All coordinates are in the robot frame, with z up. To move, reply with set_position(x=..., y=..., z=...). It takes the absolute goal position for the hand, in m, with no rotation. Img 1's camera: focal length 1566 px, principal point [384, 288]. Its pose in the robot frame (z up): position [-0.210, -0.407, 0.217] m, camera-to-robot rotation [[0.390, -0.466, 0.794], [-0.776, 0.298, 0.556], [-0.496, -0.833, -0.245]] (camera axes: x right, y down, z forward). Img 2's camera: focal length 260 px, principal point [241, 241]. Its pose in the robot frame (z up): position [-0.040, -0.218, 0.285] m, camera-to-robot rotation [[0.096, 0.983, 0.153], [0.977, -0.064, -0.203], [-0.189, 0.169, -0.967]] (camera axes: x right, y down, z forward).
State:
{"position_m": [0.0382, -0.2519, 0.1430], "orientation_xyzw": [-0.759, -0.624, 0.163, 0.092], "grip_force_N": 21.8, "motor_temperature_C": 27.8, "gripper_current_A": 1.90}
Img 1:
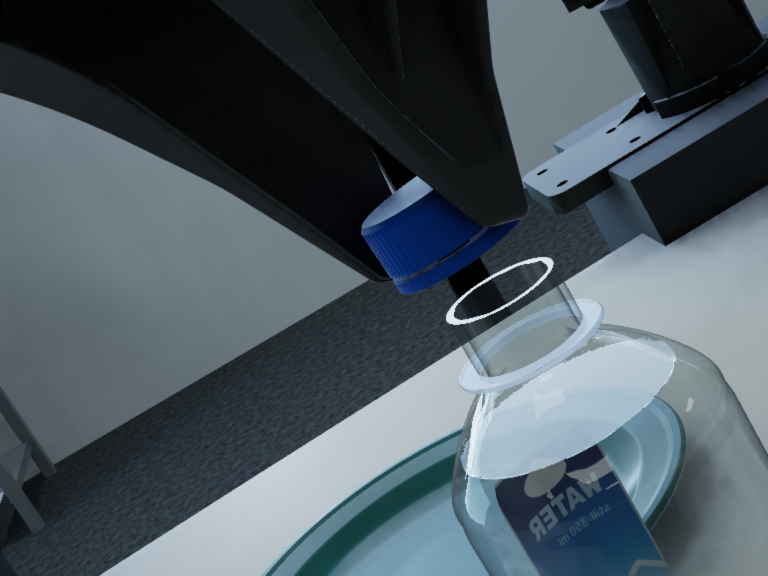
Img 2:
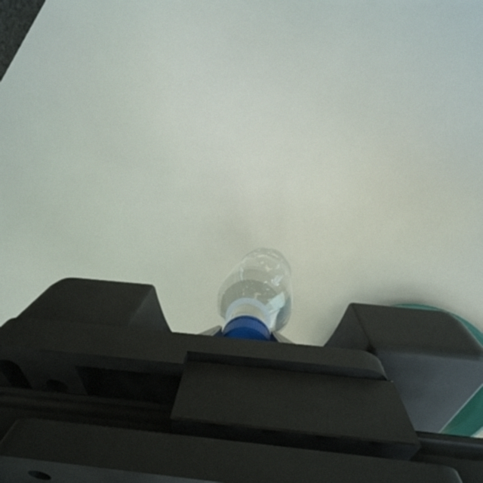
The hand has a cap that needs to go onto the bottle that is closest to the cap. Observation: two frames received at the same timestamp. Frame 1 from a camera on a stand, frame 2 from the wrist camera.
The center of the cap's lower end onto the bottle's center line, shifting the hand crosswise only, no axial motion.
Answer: set_position(x=0.0373, y=-0.2547, z=0.1430)
